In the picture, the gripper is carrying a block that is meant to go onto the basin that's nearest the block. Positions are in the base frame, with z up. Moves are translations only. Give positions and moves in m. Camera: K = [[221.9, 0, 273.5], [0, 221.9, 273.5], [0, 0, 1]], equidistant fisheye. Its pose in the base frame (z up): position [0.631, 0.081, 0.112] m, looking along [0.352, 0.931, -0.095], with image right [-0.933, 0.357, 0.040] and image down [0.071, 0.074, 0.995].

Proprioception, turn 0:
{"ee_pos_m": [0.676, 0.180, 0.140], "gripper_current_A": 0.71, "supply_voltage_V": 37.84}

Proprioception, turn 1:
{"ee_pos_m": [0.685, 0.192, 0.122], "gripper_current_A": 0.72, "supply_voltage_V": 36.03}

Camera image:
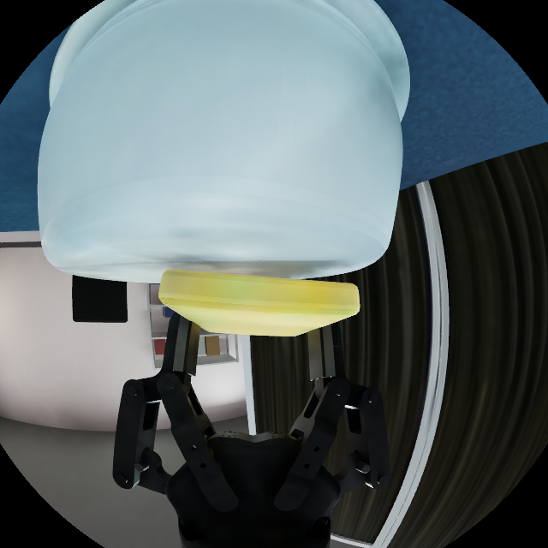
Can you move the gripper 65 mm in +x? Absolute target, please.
[0.750, 0.192, 0.122]

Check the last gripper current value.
0.72 A
